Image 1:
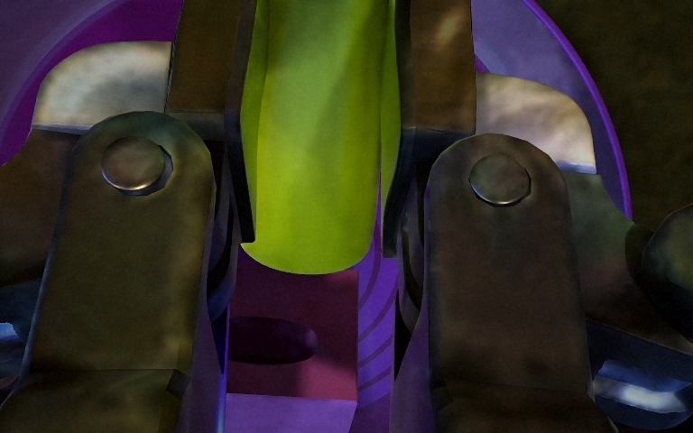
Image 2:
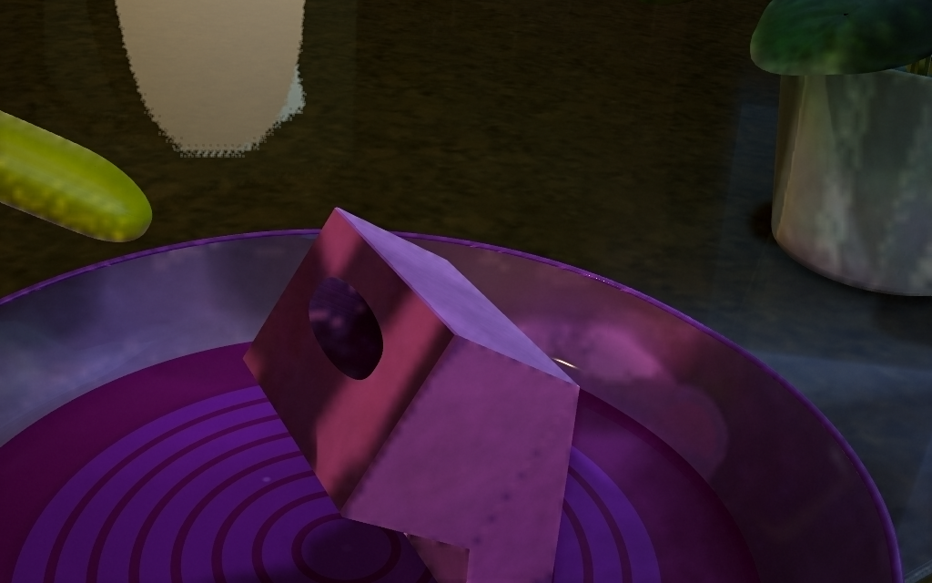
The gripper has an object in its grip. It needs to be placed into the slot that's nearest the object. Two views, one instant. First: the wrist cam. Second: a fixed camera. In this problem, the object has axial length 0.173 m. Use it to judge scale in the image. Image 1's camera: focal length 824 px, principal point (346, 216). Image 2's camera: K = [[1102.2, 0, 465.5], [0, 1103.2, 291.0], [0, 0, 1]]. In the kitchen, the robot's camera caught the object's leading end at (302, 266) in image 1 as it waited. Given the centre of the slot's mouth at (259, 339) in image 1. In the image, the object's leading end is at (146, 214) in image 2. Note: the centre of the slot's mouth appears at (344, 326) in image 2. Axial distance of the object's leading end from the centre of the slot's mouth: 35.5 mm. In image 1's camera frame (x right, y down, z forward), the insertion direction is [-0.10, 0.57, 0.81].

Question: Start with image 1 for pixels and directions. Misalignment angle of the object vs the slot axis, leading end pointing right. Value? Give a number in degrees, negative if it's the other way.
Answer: 1
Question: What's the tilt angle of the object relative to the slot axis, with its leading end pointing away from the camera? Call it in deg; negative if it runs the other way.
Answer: 0
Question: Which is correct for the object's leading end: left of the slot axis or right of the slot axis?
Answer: Right
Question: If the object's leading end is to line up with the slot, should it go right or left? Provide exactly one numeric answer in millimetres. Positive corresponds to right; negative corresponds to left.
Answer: -7
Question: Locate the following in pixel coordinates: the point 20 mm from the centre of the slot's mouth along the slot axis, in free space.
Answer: (261, 294)
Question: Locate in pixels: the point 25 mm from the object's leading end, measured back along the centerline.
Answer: (310, 182)
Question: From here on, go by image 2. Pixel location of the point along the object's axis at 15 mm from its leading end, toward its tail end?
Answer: (49, 175)
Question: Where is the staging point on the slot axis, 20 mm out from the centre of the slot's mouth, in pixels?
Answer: (241, 286)
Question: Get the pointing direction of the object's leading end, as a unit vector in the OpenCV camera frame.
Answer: [0.70, 0.32, 0.64]
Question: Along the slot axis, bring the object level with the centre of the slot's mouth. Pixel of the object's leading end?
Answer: (334, 293)
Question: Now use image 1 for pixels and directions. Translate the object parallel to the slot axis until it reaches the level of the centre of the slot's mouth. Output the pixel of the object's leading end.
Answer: (292, 352)
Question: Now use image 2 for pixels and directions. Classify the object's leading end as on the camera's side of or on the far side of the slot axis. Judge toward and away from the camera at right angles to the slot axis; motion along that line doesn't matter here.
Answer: Far side
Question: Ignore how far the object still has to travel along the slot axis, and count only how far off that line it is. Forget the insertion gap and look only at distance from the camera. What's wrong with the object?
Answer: Too far from the camera.
